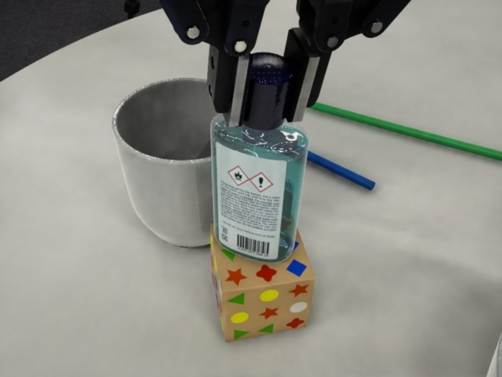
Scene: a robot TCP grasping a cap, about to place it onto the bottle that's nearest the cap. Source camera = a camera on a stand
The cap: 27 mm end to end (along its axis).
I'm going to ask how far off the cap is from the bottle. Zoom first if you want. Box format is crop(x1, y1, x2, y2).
crop(210, 60, 330, 180)
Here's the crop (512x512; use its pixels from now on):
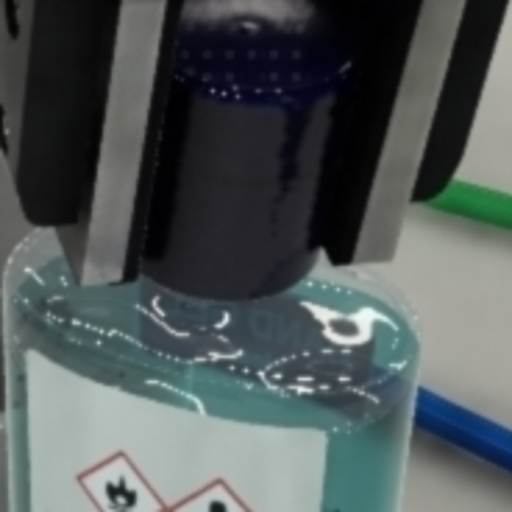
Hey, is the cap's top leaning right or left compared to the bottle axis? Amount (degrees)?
5° right
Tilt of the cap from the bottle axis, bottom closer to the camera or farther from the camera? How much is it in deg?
3° farther
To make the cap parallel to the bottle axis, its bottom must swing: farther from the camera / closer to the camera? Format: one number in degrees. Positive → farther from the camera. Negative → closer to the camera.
-3
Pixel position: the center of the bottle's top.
[211, 265]
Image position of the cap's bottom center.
[215, 232]
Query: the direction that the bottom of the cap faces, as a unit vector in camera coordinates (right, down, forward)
[-0.11, 0.67, 0.73]
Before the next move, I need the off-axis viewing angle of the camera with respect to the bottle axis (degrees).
54
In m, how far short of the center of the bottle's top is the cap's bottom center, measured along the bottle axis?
0.0046 m
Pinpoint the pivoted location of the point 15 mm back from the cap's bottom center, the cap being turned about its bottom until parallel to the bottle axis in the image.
[221, 115]
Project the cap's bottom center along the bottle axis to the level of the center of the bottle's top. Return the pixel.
[213, 266]
